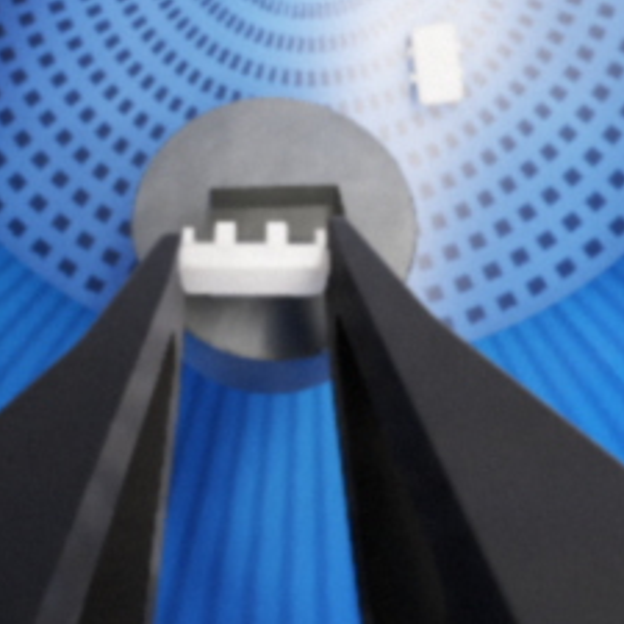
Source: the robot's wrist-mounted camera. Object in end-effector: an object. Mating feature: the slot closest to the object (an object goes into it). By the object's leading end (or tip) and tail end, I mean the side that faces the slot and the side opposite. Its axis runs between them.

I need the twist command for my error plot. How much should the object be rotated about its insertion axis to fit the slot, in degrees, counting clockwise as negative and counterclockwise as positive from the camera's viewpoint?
3°
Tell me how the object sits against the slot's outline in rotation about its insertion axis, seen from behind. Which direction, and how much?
Clockwise, 3 degrees
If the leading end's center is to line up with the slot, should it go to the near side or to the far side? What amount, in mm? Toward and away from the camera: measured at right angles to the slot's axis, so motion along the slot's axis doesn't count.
Far side, 18.3 mm
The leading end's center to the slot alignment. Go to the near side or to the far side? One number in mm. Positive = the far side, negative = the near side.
18.3
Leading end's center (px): (253, 278)
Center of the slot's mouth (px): (275, 210)
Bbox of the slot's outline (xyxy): [204, 184, 348, 238]
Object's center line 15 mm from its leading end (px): (254, 243)
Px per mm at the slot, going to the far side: 4.5
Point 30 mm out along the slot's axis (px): (283, 127)
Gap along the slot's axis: 10.1 mm
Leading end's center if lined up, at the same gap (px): (277, 185)
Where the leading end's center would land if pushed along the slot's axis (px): (252, 299)
